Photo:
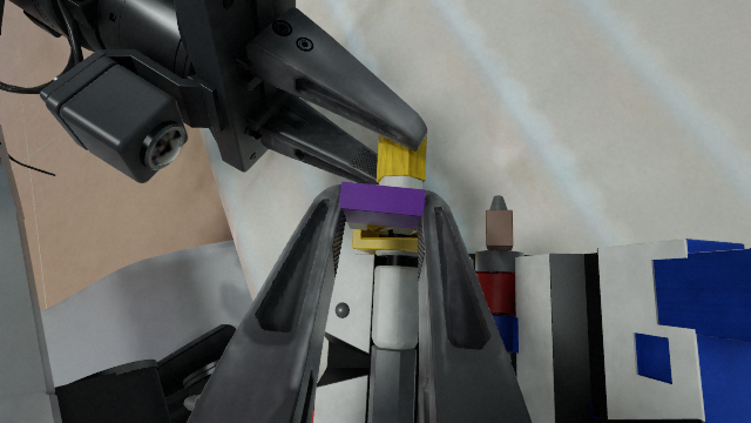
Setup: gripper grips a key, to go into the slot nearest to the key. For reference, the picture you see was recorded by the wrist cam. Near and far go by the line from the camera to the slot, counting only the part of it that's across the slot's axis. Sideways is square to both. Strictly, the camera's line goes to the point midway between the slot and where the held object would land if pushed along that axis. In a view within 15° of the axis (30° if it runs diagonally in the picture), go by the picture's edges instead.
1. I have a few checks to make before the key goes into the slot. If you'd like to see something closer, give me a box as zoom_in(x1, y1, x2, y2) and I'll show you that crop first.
zoom_in(230, 130, 430, 330)
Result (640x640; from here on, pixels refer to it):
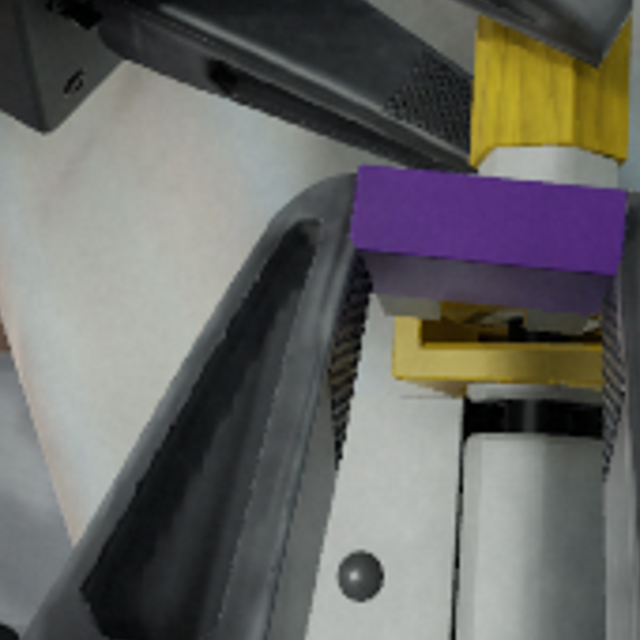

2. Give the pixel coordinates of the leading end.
[483, 314]

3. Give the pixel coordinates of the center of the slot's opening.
[512, 323]

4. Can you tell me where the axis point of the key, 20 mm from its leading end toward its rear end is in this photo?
[485, 277]

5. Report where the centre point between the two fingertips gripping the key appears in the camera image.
[488, 227]

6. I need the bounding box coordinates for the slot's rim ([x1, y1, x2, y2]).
[418, 298, 610, 350]

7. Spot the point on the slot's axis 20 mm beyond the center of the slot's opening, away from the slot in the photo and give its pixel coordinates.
[463, 296]

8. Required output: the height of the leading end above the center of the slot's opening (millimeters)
6.0

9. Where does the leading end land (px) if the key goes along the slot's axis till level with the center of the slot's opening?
[497, 321]

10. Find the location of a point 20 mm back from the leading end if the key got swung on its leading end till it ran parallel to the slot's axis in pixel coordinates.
[428, 285]

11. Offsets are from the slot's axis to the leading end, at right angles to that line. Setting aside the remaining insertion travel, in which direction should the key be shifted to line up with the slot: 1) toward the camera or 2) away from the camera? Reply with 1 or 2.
1

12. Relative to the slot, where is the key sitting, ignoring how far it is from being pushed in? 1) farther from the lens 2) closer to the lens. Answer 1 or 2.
1

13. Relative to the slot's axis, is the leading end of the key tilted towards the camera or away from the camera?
away

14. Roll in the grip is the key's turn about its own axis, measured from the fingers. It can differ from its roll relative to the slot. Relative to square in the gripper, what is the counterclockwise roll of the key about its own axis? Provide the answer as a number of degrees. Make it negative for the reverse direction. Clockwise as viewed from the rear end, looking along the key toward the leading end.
-1

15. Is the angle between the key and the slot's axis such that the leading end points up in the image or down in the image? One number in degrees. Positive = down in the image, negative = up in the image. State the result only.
10

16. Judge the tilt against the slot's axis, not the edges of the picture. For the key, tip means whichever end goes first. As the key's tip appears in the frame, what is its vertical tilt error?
Tip tilted down

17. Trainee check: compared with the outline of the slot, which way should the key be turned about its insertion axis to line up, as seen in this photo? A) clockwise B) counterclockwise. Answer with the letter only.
B
